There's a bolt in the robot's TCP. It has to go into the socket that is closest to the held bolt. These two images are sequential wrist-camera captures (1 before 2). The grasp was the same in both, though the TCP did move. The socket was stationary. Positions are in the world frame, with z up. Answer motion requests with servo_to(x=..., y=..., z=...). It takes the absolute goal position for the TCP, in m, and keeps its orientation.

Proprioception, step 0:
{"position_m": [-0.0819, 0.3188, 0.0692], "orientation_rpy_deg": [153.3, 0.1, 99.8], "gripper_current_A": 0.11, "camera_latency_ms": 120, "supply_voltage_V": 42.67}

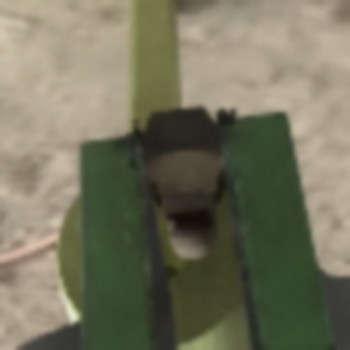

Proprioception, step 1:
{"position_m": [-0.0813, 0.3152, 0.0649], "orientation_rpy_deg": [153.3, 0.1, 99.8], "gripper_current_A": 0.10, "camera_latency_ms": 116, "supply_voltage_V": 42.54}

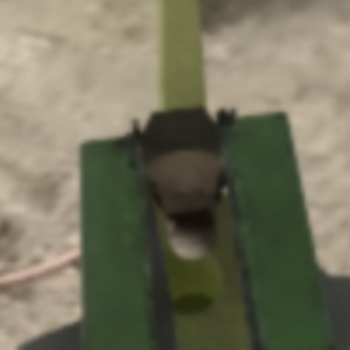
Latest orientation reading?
[153.3, 0.1, 99.8]
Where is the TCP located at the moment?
[-0.0813, 0.3152, 0.0649]
